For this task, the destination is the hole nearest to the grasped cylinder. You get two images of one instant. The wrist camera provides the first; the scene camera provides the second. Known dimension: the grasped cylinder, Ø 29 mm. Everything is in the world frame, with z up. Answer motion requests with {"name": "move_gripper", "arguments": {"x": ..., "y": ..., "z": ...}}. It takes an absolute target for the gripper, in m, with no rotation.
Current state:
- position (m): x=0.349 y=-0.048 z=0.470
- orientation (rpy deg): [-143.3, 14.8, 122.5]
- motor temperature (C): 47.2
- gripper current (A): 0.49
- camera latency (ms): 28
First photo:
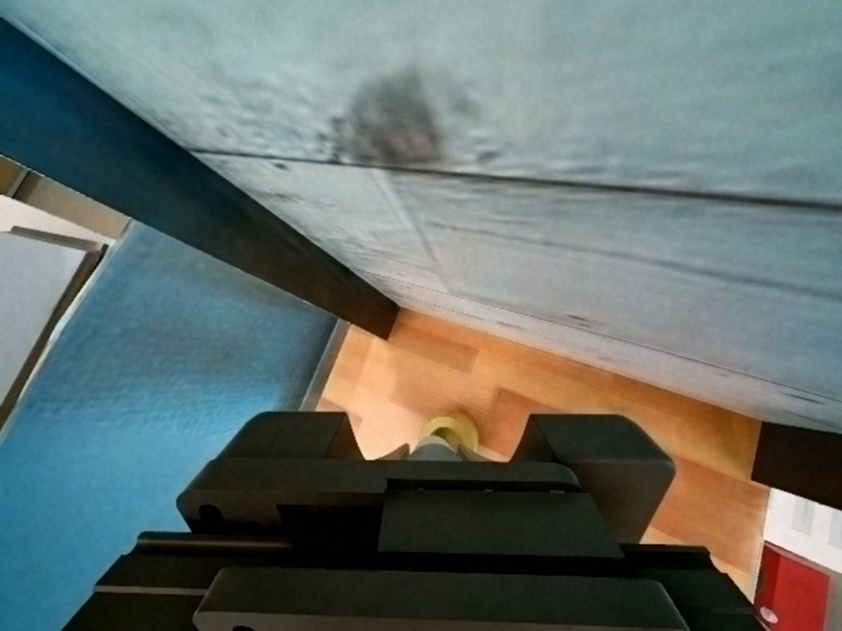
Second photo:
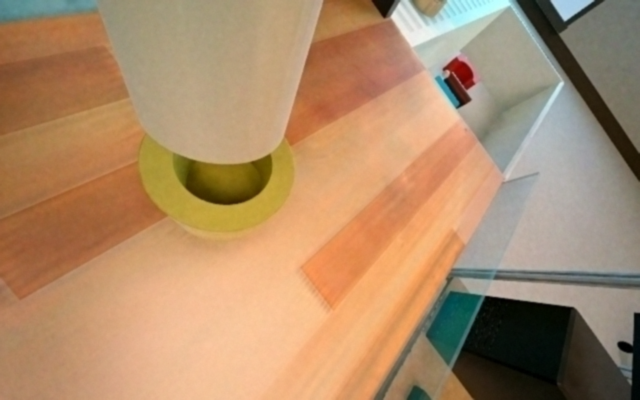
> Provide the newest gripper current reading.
0.49 A
